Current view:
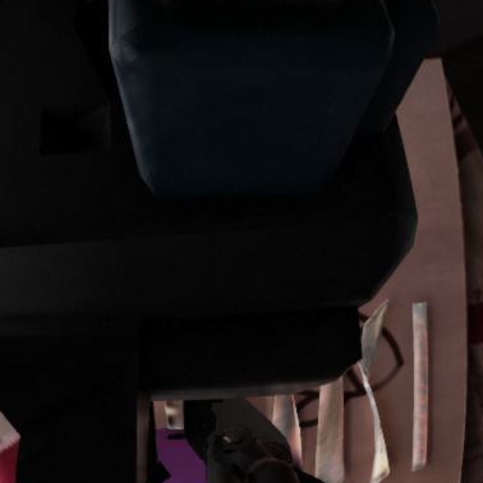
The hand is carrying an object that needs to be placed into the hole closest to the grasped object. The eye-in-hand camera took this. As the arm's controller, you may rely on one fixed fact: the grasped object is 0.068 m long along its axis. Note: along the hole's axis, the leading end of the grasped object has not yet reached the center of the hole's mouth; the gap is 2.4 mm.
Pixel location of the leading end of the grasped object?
(179, 426)
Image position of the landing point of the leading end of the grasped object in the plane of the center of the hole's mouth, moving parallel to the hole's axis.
(179, 431)
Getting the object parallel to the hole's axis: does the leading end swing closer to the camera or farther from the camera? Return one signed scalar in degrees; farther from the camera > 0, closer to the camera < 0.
-23
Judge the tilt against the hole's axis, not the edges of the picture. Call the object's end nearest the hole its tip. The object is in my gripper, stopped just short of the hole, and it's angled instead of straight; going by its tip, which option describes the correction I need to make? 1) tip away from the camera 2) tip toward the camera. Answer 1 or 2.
2
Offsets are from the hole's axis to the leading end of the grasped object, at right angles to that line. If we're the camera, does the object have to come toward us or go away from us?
toward us
